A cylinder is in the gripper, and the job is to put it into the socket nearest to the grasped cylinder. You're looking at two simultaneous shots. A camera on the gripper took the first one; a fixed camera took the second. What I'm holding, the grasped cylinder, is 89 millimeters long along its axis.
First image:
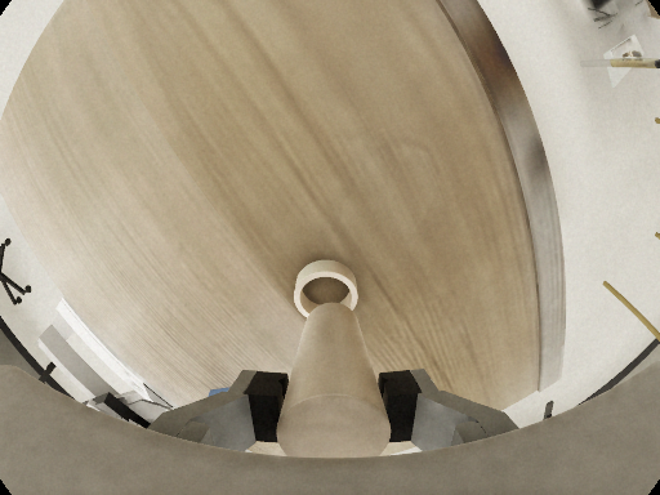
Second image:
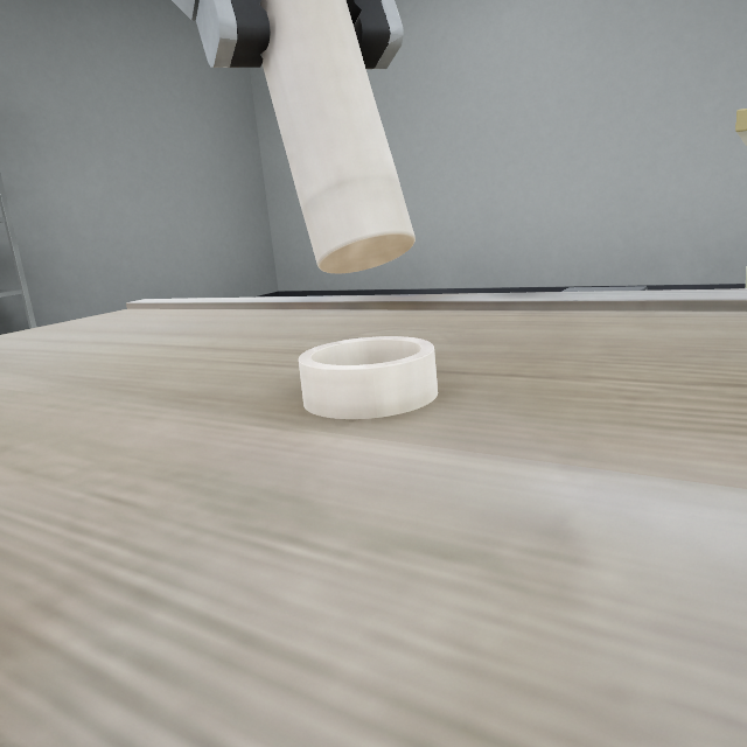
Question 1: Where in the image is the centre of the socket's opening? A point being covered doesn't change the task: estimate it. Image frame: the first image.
(325, 298)
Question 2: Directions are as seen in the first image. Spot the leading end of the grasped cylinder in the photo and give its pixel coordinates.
(331, 327)
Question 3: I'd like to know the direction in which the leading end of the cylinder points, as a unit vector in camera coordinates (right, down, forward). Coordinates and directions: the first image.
[0.01, -0.06, 1.00]
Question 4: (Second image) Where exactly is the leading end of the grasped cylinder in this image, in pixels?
(367, 255)
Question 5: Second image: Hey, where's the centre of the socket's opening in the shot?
(366, 351)
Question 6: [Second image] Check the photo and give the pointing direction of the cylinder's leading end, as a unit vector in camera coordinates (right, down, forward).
[0.27, 0.96, -0.11]
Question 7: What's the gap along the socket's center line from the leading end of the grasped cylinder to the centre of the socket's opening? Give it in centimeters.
2.8 cm
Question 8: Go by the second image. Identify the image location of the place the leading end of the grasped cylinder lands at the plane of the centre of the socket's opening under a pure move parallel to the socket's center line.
(375, 349)
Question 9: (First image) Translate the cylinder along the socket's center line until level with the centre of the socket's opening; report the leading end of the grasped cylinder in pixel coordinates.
(331, 297)
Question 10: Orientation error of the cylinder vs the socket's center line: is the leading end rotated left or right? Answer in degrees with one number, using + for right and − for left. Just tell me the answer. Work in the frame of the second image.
10
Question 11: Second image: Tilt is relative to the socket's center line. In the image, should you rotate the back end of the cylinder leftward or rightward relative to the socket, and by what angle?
Rightward, 10°
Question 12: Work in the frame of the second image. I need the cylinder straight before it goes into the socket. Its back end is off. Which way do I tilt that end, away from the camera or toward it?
Toward the camera.
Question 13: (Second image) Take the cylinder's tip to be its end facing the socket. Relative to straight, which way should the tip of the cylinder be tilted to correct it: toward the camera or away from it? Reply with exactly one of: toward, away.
away
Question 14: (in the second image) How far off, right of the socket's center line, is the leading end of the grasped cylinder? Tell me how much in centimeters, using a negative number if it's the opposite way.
0.3
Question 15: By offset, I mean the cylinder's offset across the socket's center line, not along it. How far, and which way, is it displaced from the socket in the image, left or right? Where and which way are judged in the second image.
3 mm right
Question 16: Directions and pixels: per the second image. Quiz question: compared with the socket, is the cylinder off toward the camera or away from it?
Away from it
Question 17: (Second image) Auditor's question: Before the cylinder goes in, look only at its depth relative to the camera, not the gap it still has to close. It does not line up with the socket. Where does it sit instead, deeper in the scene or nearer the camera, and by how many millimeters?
Deeper in the scene, 2 mm
